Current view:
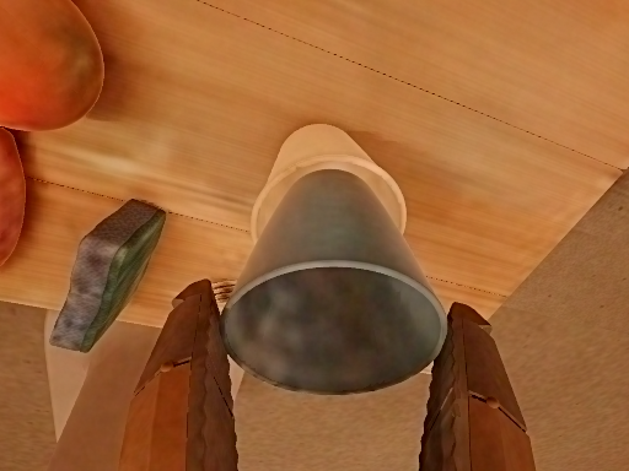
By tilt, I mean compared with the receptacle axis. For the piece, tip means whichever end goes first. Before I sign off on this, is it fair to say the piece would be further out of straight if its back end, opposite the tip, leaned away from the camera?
Yes
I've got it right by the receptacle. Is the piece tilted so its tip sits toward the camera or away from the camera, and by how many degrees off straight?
Tip toward the camera, 3°
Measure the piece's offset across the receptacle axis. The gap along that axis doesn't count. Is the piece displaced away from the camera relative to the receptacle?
No
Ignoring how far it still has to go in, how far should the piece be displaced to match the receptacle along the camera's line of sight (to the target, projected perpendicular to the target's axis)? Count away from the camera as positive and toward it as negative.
+17.9 mm
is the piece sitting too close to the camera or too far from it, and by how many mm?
too close to the camera, 17.9 mm
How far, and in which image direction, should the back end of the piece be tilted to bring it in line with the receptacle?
6° to the right
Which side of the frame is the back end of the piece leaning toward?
Left
